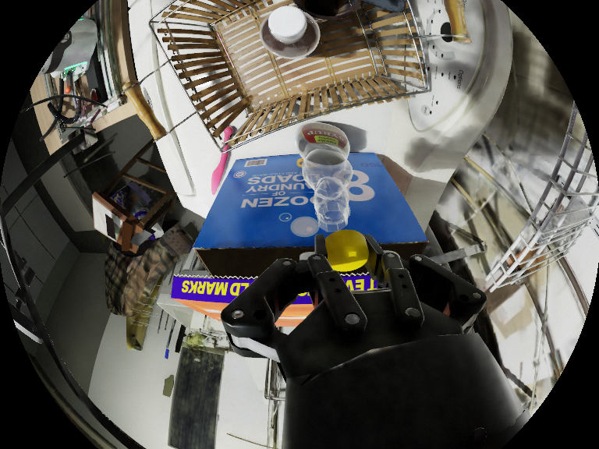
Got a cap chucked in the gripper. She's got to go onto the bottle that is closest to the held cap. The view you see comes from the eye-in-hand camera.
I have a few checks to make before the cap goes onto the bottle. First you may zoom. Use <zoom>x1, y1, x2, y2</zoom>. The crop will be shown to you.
<zoom>280, 150, 400, 270</zoom>
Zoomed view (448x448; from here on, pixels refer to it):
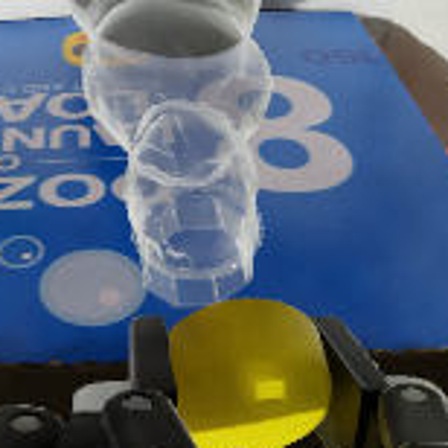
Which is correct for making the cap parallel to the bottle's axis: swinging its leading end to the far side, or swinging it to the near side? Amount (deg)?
near side, 1°
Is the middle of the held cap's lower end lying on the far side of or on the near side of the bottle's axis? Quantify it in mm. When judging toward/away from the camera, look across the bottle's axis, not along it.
near side, 8.5 mm
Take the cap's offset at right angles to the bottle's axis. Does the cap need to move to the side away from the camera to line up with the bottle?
Yes
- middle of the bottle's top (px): [198, 268]
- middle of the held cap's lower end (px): [240, 354]
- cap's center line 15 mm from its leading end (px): [250, 409]
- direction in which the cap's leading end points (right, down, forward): [0.01, -0.68, 0.73]
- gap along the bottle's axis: 37.2 mm
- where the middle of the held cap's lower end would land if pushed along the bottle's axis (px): [220, 239]
